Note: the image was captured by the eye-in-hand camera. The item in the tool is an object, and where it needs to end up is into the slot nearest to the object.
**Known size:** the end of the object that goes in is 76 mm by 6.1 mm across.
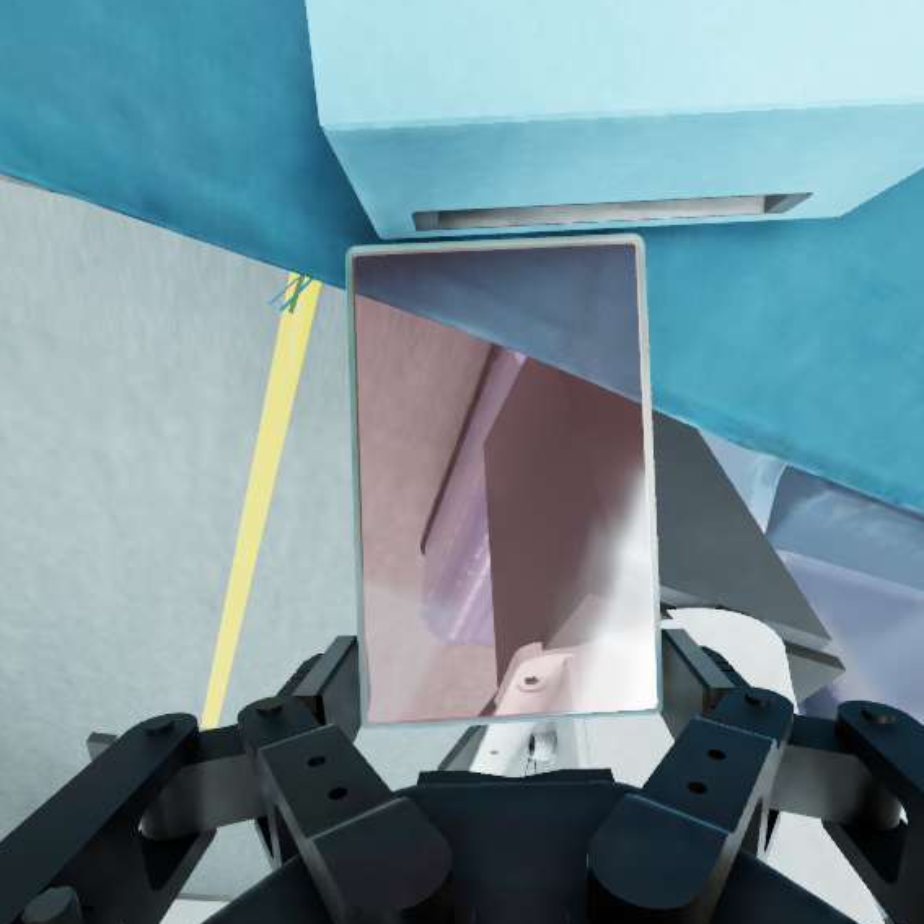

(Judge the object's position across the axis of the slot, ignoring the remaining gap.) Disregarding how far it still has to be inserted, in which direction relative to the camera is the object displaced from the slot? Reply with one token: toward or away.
away
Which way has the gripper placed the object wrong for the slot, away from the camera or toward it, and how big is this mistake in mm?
Away from the camera, 7.0 mm.
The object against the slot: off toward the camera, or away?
away
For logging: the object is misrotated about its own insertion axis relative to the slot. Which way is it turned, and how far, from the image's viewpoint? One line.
counterclockwise 1.8 degrees
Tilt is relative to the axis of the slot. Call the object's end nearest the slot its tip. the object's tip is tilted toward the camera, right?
no
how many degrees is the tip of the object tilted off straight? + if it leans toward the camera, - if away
-11.3°
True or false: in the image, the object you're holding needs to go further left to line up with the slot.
False
